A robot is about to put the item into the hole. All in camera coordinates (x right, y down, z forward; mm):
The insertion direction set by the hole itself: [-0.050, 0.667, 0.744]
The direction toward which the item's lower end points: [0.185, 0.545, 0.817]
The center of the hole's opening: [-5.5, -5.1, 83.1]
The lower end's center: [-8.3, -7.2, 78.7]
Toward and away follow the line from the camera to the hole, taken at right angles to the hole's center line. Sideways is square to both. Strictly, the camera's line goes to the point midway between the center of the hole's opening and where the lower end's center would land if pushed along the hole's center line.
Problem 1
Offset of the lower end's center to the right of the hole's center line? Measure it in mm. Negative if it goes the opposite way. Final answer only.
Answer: -3.2

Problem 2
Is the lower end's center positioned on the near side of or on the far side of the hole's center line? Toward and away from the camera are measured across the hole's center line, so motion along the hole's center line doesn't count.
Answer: near side

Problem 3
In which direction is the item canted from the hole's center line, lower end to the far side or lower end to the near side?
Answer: far side

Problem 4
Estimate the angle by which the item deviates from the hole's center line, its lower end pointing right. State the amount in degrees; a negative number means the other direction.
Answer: 14
